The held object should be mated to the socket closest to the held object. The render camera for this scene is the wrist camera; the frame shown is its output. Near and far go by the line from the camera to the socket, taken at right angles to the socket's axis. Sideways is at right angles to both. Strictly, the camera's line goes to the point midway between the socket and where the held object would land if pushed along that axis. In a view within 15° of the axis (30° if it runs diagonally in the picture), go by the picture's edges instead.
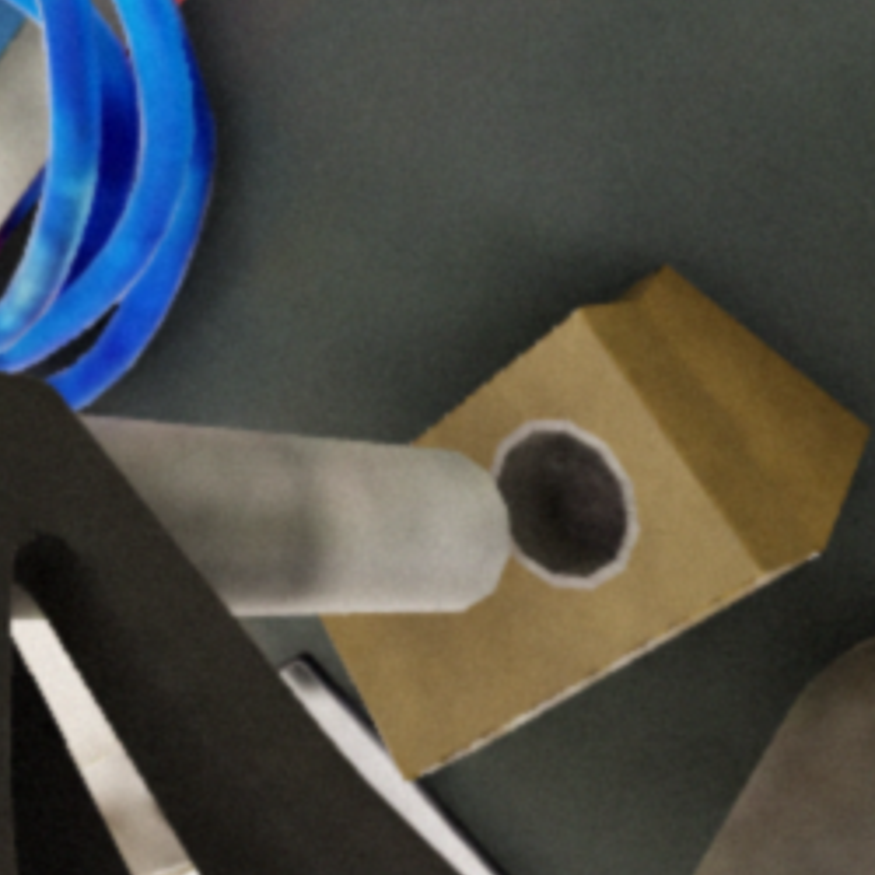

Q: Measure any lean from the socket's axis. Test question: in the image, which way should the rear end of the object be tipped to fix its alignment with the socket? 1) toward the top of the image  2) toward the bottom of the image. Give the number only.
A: 2

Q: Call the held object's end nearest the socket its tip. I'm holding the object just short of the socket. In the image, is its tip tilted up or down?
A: Down

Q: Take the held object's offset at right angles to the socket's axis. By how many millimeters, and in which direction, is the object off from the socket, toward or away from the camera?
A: 2.5 mm toward the camera

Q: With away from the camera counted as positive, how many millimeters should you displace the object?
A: 2.5 mm
